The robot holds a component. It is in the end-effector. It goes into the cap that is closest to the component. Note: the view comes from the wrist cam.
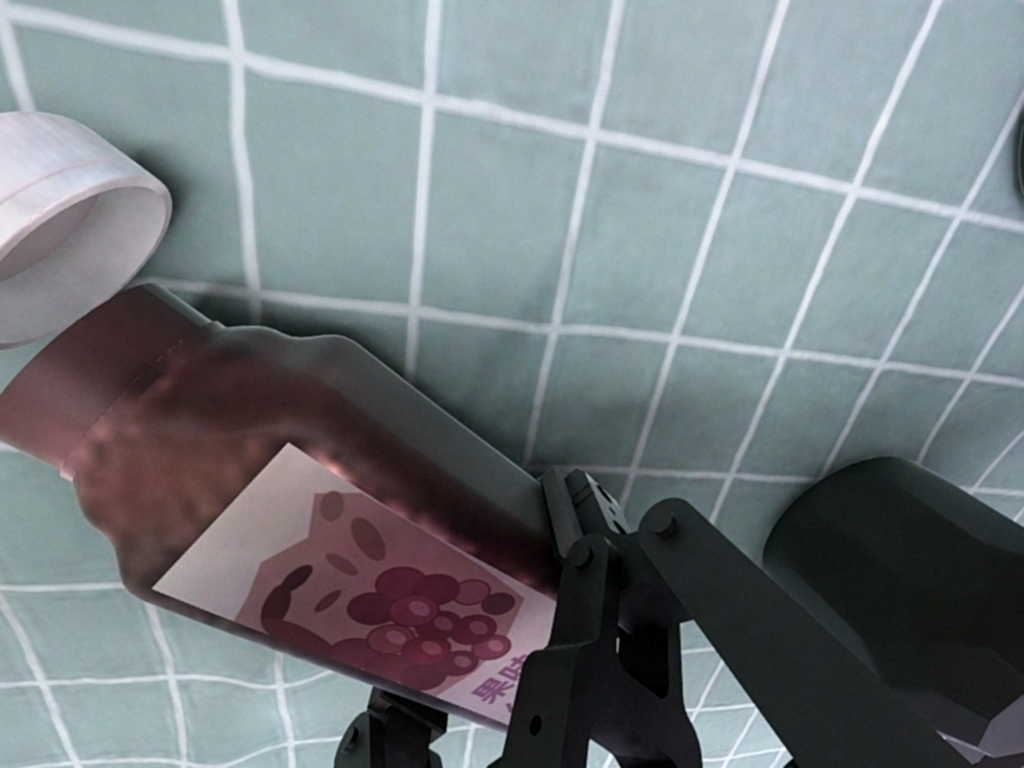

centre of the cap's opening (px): (84, 264)
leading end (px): (86, 355)
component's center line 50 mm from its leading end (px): (321, 489)
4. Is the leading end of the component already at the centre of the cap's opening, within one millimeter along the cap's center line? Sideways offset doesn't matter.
no
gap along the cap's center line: 9.6 mm
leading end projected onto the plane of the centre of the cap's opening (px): (27, 321)
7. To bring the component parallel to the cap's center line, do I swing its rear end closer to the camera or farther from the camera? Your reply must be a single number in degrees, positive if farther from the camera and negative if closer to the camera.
-1.3
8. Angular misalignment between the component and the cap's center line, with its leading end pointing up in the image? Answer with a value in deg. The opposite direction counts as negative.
0.3
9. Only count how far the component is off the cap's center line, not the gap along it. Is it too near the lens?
No
